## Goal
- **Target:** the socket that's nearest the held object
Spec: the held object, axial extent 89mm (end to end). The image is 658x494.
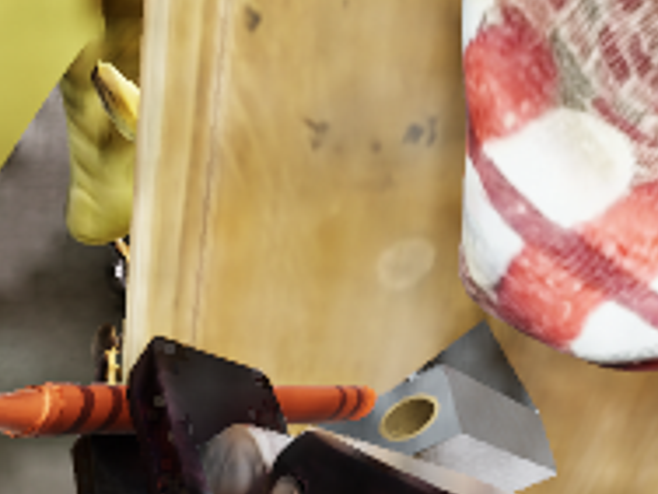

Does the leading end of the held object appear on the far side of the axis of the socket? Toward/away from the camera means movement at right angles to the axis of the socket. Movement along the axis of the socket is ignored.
Yes

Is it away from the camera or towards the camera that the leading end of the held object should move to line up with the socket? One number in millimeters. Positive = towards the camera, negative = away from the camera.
5

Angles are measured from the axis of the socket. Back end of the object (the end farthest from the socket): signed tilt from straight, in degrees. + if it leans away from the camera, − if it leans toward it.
-4°

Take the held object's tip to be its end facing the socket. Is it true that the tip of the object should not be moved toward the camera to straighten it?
No

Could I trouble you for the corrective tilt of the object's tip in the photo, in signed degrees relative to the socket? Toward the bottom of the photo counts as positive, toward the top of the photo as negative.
+13°

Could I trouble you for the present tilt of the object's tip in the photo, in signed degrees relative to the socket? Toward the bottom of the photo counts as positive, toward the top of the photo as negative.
-13°

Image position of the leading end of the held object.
(356, 404)

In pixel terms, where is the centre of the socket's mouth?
(408, 417)

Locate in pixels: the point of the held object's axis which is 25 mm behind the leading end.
(275, 405)

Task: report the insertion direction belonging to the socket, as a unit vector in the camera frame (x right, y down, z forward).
[0.54, 0.27, 0.80]

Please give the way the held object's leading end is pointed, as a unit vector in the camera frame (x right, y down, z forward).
[0.55, 0.04, 0.83]

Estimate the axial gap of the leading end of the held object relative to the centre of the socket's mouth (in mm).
12

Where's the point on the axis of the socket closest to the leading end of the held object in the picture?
(378, 405)

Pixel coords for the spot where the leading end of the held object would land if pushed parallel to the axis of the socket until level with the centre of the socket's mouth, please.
(387, 416)
